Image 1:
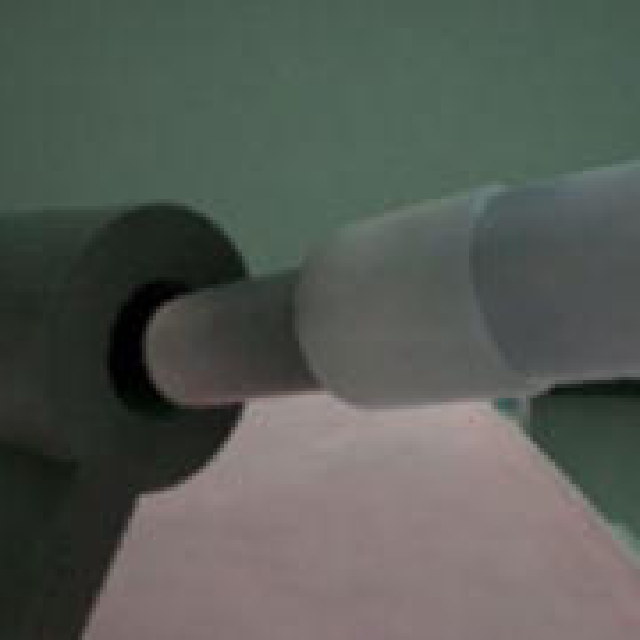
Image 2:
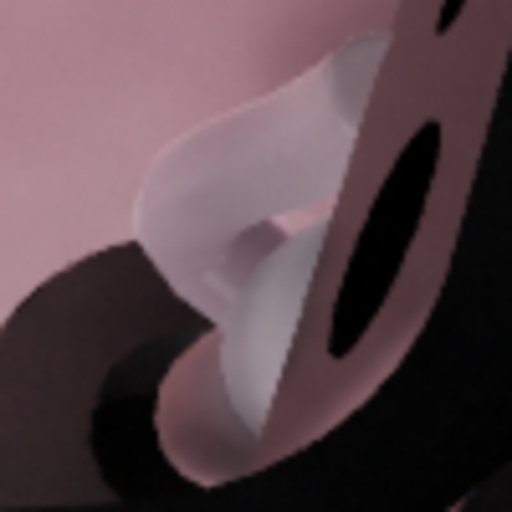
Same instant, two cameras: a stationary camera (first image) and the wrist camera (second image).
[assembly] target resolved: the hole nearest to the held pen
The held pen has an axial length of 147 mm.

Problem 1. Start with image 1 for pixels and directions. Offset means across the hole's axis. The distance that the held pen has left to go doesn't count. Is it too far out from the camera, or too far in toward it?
Too far in toward the camera, 1.0 mm.

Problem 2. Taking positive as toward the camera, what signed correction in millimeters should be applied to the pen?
-1.0 mm

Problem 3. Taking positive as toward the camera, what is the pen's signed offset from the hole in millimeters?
+1.0 mm

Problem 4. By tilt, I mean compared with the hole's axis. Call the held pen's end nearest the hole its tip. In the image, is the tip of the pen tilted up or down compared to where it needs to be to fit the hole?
down

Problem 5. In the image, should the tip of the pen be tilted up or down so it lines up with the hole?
up

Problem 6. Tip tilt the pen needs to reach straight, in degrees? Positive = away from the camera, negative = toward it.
-4.1°
